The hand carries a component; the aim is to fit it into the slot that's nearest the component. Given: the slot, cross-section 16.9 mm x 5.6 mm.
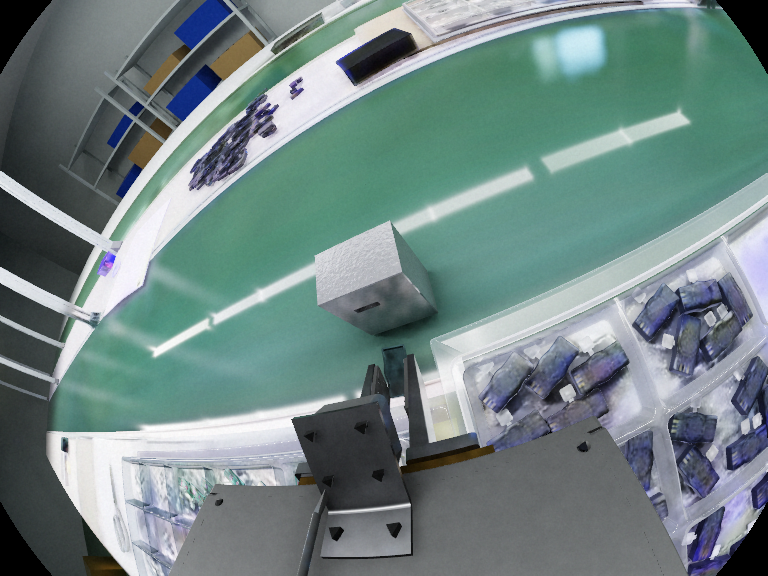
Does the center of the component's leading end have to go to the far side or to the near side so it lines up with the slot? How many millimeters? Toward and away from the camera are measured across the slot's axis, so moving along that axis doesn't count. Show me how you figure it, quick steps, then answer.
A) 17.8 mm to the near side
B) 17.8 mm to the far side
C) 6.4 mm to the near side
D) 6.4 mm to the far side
Leading end at (392, 347), slot at (367, 307)
Gap along the axis ≈ 22.4 mm
Pushed straight in, it lands at (387, 315)
Its miss has a component of 11.6 px to the far side
Scale that way ≈ 0.65 px/mm
Offset = 11.6 / 0.65 = 17.8 mm
=> A

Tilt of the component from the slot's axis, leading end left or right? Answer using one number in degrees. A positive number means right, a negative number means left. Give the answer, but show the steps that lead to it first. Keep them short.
Leading end at (392, 347)
30 mm back along its center line: (401, 392)
If it were straight, that would be at (401, 392)
The difference has a component of 0.5 px right
At about 1.64 px/mm, that's 0.5 / 1.64 = 0.3 mm
Its rear end leans asin(0.3 / 30) = 1° that way, so its leading end points left
=> -1

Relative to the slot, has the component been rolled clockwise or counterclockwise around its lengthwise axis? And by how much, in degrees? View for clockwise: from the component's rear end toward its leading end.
clockwise, 22°

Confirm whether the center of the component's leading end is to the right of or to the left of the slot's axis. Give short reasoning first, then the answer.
Leading end at (392, 347), slot at (367, 307)
Gap along the axis ≈ 22.4 mm
Pushed straight in, it lands at (387, 315)
Its miss has a component of 17.9 px right
Scale that way ≈ 1.55 px/mm
Offset = 17.9 / 1.55 = 11.5 mm
=> right

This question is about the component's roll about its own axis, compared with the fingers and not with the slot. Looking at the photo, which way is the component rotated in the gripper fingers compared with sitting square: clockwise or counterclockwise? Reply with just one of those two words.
clockwise
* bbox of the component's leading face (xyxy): [381, 343, 404, 350]
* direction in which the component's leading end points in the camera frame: [-0.17, -0.85, 0.50]
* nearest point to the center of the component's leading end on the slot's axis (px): (372, 341)
